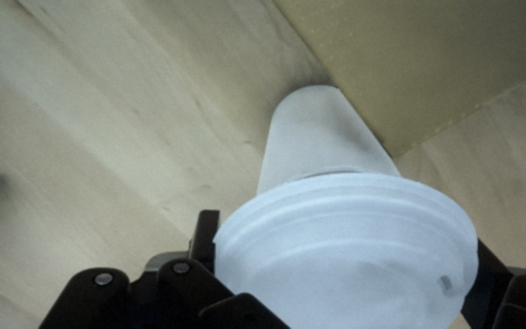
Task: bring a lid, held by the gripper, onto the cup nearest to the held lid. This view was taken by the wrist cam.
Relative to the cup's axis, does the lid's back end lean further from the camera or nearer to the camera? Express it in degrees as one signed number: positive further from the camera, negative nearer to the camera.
6
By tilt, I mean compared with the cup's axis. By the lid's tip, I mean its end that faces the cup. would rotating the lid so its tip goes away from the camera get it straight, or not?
yes
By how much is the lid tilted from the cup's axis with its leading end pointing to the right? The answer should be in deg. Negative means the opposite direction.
1
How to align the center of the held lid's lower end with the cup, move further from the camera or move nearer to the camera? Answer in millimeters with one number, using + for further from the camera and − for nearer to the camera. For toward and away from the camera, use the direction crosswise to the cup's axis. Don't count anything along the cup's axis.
27.9
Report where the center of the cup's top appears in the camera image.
[335, 239]
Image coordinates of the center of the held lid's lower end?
[339, 267]
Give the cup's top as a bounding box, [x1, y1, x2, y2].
[245, 167, 427, 296]
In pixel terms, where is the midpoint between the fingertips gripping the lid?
[325, 226]
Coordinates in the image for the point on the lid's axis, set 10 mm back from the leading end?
[343, 295]
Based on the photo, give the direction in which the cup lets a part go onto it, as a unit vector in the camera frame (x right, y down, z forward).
[0.01, -0.58, 0.81]
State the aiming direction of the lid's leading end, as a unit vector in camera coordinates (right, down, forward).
[0.02, -0.67, 0.74]
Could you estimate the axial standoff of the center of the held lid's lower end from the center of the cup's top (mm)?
39.4
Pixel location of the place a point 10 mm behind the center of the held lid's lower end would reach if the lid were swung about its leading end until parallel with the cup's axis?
[343, 293]
